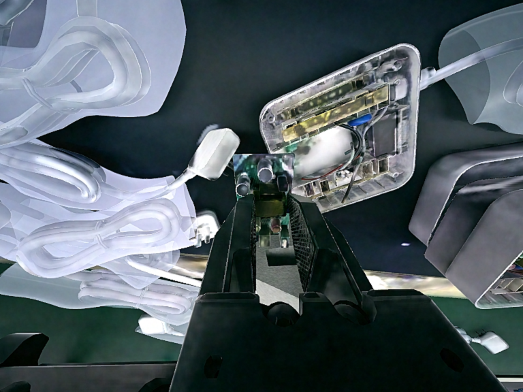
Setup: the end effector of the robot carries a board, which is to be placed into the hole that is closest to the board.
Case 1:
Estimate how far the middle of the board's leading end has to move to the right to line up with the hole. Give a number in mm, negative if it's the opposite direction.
18.7
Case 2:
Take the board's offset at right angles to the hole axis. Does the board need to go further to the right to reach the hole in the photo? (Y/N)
Y
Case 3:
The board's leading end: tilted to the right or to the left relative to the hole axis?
left
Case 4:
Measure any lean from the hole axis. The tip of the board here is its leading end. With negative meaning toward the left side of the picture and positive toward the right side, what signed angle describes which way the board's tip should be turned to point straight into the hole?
+6°
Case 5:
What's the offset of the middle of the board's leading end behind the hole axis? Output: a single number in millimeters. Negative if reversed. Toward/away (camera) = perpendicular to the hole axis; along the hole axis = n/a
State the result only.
0.7
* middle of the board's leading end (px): (264, 241)
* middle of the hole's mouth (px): (291, 255)
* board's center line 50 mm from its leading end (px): (264, 178)
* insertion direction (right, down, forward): [0.11, 0.85, 0.51]
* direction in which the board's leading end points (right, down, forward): [0.01, 0.85, 0.53]
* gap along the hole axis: 16.1 mm
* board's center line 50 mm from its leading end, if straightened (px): (255, 178)
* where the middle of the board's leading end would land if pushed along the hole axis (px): (266, 256)
